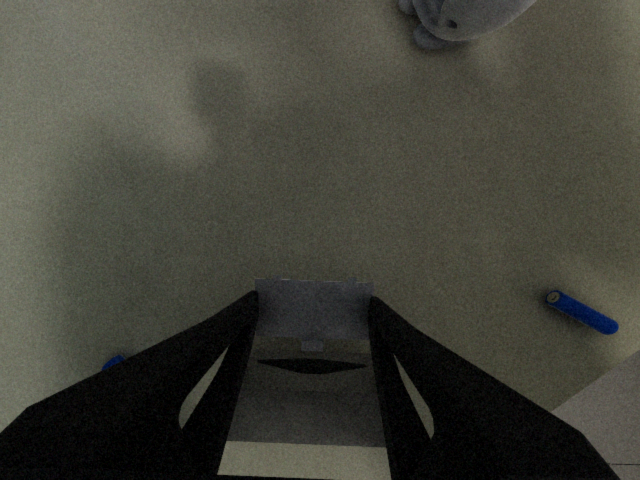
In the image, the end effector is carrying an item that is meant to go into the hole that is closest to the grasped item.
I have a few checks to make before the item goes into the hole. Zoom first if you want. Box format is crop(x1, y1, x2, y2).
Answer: crop(190, 210, 420, 440)
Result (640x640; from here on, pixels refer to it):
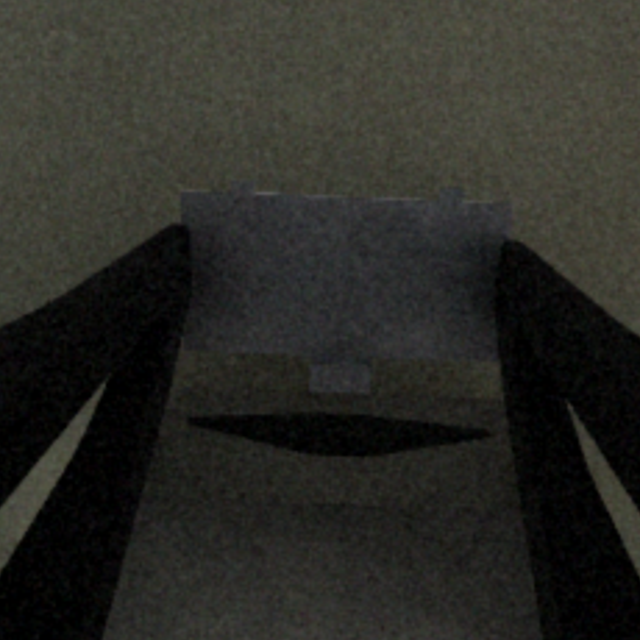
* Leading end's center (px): [339, 384]
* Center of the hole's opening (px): [339, 434]
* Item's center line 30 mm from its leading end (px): [345, 232]
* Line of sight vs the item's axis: 53°
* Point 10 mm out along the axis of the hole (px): [340, 394]
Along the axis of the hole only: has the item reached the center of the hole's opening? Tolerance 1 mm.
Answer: No
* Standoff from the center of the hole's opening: 21.3 mm
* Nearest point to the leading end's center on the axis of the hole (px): [343, 347]
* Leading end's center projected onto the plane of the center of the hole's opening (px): [335, 475]
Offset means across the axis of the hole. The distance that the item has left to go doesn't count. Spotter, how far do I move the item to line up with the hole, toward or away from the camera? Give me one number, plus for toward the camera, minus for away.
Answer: -10.1 mm
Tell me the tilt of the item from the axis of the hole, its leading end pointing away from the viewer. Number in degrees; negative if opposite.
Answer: -4
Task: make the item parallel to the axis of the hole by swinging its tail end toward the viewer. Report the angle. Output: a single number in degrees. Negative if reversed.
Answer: 4
